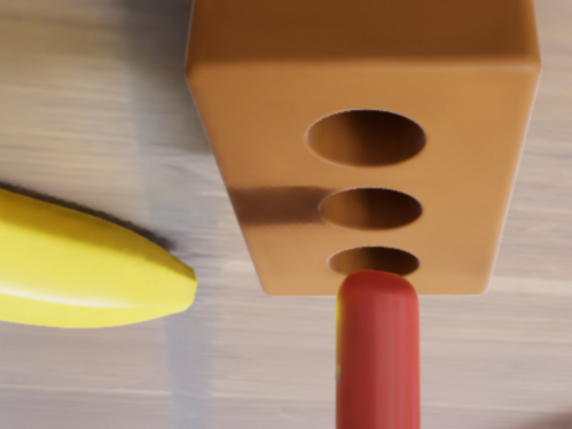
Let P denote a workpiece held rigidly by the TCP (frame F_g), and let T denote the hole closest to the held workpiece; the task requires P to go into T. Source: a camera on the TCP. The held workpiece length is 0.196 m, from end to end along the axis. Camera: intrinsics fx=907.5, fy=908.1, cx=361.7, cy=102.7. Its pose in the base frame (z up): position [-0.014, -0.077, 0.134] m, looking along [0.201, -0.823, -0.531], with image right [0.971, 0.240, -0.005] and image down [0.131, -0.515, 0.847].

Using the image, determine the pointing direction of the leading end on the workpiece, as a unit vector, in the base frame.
[0.05, 0.12, -0.99]
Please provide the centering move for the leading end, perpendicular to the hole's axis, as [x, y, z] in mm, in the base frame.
[-0.5, -3.6, 0.0]
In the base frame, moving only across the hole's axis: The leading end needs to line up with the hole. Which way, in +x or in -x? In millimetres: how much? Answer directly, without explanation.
-x, 0.5 mm
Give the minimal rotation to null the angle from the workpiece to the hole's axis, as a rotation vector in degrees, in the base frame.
[-7, 3, 0]
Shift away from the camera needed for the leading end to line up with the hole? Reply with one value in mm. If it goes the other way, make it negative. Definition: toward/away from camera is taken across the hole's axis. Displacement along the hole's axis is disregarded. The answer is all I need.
3.3
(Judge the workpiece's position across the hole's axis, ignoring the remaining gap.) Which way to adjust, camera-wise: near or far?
Far.
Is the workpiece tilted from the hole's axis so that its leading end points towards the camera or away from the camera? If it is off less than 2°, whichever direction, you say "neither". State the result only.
towards
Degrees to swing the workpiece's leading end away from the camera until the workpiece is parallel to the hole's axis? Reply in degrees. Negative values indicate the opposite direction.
5.8
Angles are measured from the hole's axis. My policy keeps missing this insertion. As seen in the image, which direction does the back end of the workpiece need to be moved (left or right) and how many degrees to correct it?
Right, 4.5 degrees
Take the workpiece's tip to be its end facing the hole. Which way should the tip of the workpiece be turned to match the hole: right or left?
Left
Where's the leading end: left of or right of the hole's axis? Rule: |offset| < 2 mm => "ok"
ok
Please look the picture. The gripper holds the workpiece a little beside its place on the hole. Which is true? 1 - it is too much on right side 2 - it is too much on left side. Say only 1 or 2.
1
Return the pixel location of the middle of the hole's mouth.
[370, 210]
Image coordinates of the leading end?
[377, 273]
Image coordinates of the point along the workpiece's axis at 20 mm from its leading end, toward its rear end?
[368, 385]
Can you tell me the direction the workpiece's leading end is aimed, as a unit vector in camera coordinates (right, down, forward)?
[0.08, -0.89, 0.44]
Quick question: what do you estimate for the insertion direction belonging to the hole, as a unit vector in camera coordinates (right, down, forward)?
[0.00, -0.85, 0.53]
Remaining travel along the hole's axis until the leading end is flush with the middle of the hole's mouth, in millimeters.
14.2 mm
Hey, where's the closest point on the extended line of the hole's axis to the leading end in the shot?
[370, 279]
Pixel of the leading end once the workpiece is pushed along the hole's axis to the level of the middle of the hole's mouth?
[377, 203]
